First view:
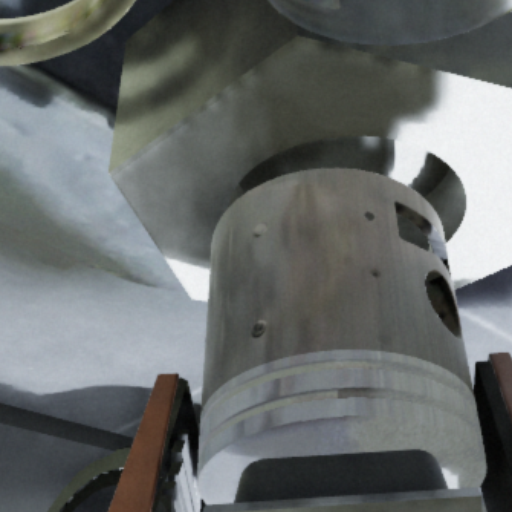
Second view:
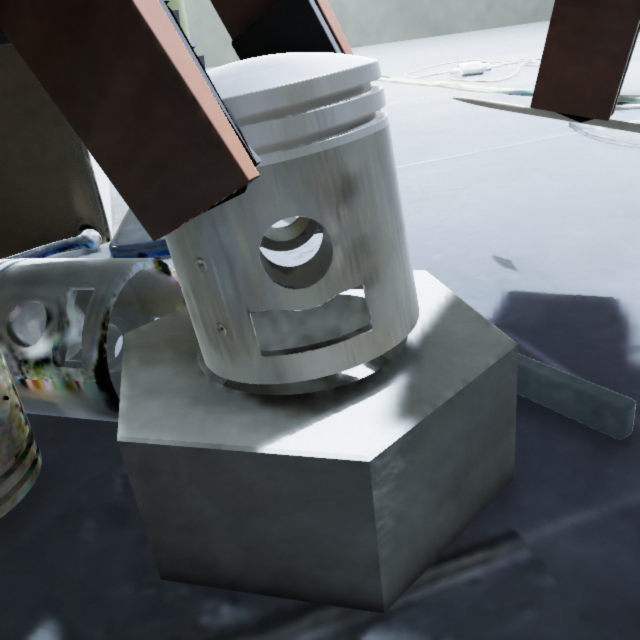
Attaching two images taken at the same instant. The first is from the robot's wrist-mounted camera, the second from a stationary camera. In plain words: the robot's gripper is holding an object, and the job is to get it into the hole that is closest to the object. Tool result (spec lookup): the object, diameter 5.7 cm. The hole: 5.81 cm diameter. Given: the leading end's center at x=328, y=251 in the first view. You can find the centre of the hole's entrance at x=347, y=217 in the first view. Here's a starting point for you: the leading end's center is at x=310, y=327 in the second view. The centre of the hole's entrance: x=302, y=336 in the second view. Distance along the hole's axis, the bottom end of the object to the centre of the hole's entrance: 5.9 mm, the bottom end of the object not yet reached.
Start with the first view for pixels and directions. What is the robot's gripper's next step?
Swing the object's tail end 6.1° to the far side, pivoting on its leading end. Shift the object 5 mm right and 6 mm to the near side. Then push it straight in.
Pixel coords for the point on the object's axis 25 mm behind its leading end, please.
x=333, y=336
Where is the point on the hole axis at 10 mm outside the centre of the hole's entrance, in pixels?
x=349, y=251
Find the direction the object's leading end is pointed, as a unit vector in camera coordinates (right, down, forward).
[-0.05, -0.78, 0.63]
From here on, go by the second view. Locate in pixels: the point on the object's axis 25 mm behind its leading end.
x=288, y=237
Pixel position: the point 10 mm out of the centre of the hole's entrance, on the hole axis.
x=297, y=304
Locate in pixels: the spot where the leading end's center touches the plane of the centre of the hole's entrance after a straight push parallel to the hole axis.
x=313, y=347
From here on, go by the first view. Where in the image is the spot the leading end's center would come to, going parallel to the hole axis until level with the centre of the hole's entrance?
x=327, y=232
